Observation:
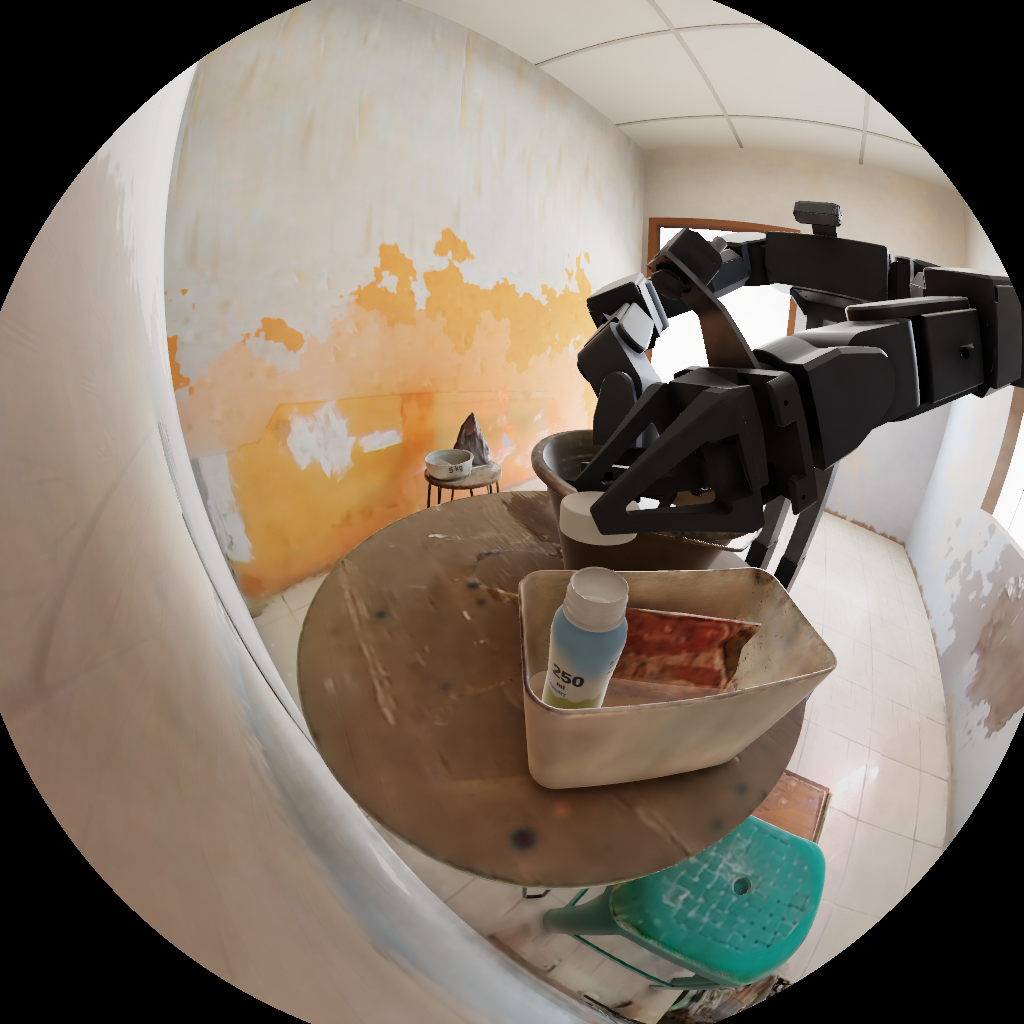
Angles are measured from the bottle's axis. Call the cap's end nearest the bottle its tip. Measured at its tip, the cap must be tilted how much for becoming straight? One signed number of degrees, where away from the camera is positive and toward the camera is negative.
+6.6°

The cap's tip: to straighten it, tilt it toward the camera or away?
Away, by 6.6°.

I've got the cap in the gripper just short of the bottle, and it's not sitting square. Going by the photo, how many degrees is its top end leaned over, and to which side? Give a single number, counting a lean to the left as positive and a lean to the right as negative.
3.5°

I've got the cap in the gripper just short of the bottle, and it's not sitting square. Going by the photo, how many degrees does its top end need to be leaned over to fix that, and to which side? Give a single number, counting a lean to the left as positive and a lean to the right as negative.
-3.5°

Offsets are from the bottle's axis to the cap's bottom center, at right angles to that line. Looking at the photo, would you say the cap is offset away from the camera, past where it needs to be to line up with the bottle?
No

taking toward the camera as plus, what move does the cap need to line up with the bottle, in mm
-2.2 mm

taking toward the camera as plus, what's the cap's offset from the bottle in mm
+2.2 mm

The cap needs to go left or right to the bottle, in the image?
Right
